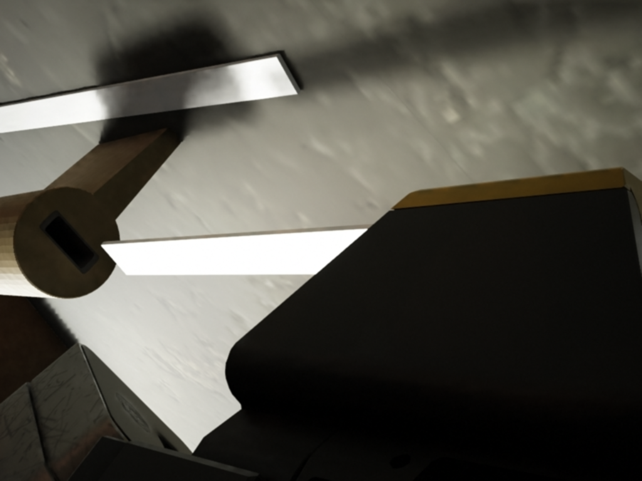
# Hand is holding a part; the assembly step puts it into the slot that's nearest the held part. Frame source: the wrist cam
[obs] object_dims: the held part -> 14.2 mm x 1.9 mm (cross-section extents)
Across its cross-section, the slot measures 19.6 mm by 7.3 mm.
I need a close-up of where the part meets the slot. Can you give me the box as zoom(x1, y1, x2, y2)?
zoom(20, 140, 230, 350)
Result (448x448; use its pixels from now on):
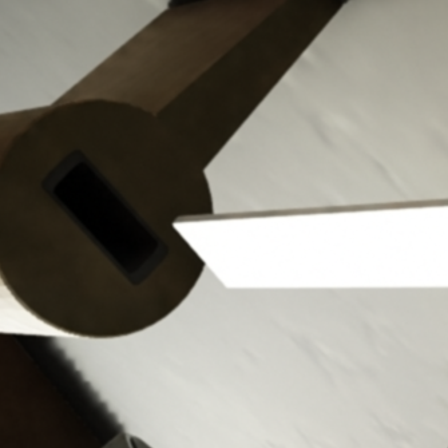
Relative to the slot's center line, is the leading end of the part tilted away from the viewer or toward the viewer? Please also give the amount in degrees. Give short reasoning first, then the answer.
If it were straight, the part would be seen about 29° from end-on
It's seen about 30° from end-on
Its rear end leans 30 - 29 = 1° away from the viewer, so its leading end points toward the viewer
Answer: 1° toward
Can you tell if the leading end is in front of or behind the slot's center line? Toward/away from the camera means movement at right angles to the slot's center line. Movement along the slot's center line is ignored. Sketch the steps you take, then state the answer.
Leading end at (204, 252), slot at (106, 218)
Gap along the axis ≈ 21.0 mm
Pushed straight in, it lands at (141, 253)
Its miss has a component of 33.7 px away from the viewer
Scale that way ≈ 5.69 px/mm
Offset = 33.7 / 5.69 = 5.9 mm
Answer: behind
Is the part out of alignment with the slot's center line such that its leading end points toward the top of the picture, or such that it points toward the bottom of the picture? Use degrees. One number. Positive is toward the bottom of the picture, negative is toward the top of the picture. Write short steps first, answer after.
Leading end at (204, 252)
50 mm back along its center line: (393, 245)
If it were straight, that would be at (388, 248)
The difference has a component of 2.9 px toward the top of the picture
At about 7.39 px/mm, that's 2.9 / 7.39 = 0.4 mm
Its rear end leans asin(0.4 / 50) = 0° that way
Answer: 0
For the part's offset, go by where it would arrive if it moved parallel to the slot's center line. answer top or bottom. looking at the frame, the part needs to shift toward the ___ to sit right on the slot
top
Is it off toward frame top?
No
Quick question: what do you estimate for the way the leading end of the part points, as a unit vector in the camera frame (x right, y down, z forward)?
[-0.70, 0.03, 0.71]
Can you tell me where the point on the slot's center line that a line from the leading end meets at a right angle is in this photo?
(168, 215)
